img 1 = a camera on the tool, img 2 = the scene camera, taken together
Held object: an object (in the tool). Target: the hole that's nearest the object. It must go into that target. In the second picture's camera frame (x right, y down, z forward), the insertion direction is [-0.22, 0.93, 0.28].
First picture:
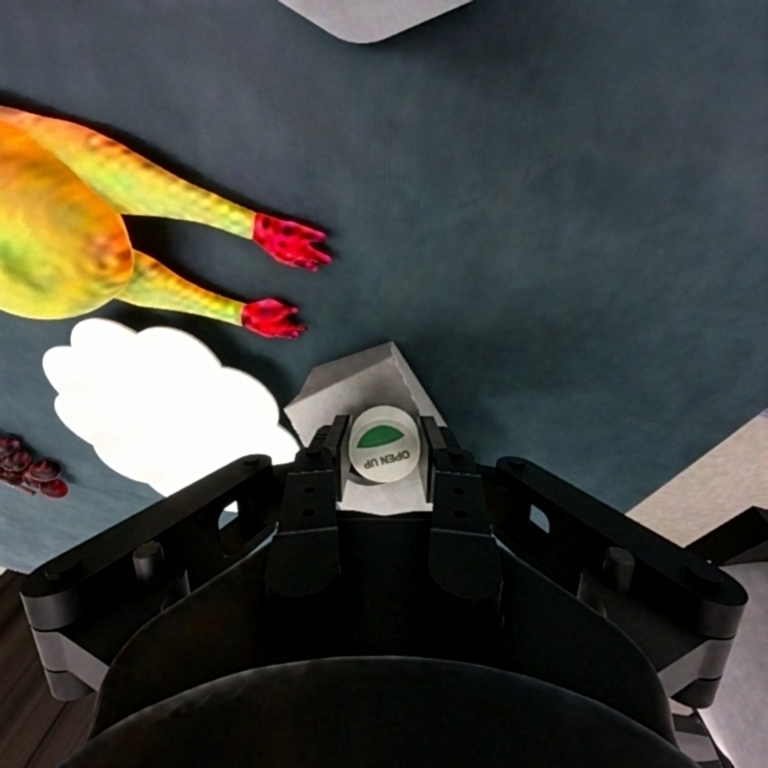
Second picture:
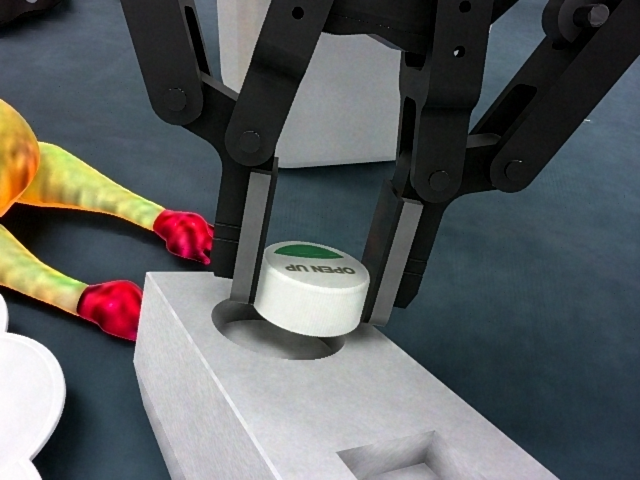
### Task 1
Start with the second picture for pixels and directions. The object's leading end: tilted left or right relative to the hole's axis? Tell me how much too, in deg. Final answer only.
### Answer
0°

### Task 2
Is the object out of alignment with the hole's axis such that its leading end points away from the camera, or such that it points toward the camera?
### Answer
Away

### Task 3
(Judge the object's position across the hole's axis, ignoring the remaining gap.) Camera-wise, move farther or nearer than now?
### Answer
Nearer

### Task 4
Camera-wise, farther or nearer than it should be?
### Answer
Farther

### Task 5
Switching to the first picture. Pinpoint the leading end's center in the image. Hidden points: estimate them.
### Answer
(384, 437)

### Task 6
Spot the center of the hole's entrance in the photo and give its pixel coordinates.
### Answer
(369, 450)

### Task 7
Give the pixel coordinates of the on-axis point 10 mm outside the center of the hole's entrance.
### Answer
(368, 458)

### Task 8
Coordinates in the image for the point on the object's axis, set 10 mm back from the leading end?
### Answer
(384, 447)

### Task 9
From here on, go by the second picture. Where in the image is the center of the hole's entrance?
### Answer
(279, 324)

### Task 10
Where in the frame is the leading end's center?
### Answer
(306, 306)

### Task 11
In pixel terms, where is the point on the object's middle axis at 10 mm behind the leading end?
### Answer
(313, 275)

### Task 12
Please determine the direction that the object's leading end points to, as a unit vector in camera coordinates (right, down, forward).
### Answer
[-0.22, 0.91, 0.35]

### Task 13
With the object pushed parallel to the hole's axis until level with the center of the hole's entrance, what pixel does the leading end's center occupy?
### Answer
(303, 316)

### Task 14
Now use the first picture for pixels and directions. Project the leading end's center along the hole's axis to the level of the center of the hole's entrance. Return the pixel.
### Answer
(384, 435)
